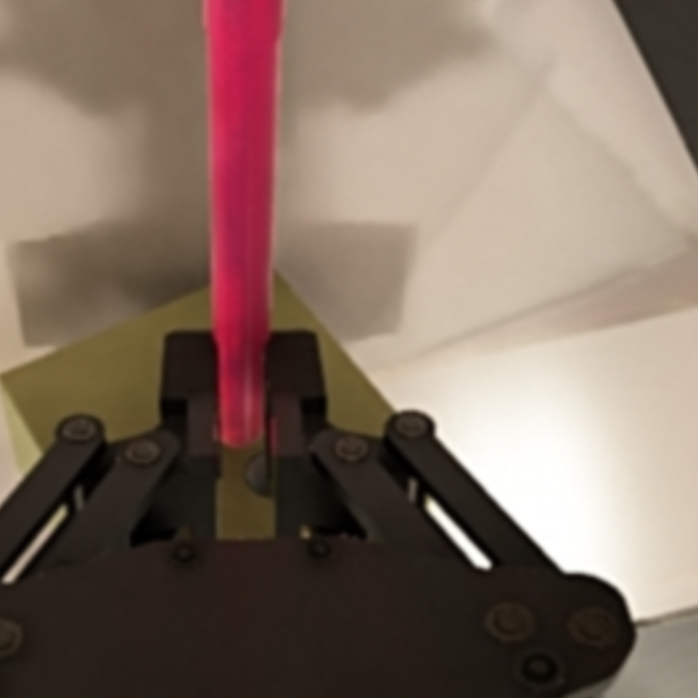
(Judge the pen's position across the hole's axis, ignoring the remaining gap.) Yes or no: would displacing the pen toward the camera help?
Yes
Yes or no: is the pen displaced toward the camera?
No
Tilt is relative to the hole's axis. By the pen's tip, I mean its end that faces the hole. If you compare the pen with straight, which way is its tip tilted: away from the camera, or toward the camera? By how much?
Away from the camera, 4 degrees
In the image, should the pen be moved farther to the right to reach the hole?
Yes
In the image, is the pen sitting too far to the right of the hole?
No
